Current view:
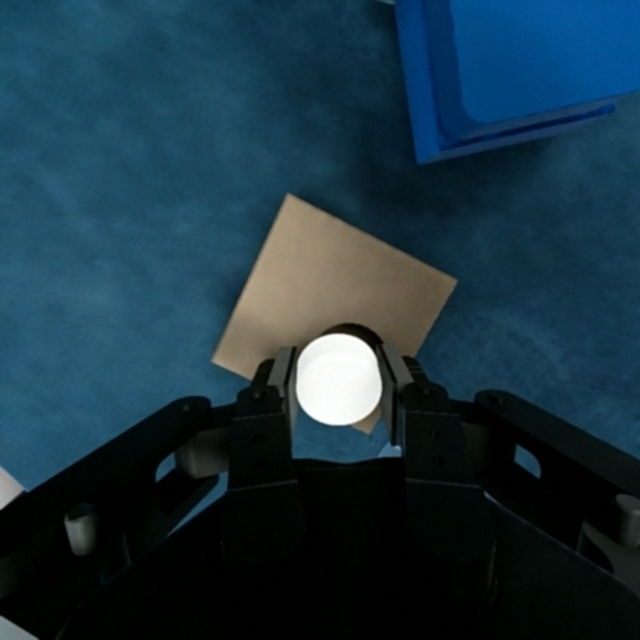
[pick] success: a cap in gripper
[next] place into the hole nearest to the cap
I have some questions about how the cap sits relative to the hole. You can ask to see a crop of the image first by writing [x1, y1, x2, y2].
[260, 280, 440, 460]
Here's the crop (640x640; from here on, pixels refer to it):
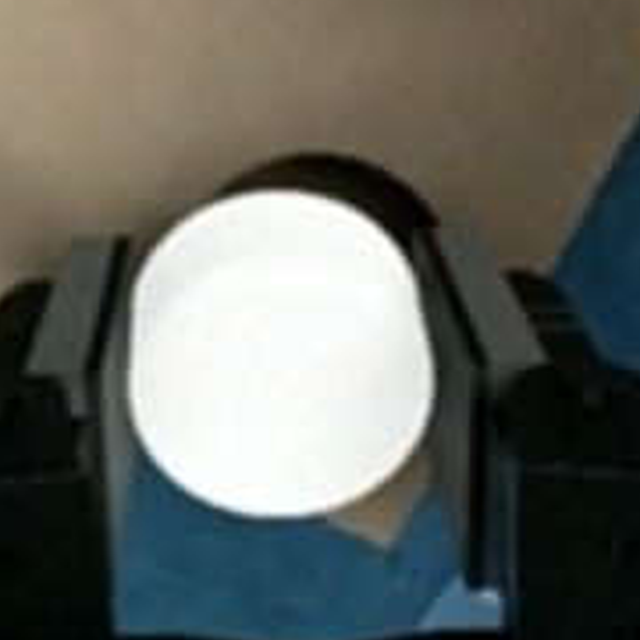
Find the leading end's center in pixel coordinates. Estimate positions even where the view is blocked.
(275, 322)
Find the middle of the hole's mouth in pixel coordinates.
(313, 291)
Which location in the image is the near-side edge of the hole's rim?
(292, 154)
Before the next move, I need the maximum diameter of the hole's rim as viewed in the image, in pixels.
285
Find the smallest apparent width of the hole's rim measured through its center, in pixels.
268
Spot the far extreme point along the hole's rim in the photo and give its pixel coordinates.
(332, 422)
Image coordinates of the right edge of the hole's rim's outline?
(454, 270)
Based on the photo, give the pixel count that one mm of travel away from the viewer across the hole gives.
8.1
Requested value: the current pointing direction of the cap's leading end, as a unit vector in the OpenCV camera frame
[0.00, -0.39, 0.92]
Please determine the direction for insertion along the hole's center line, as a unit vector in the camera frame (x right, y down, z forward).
[0.00, -0.23, 0.97]
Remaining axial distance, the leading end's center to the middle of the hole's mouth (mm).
9.2 mm
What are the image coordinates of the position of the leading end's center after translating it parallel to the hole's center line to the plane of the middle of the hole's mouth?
(272, 294)
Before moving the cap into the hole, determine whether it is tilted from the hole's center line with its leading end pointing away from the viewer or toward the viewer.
toward
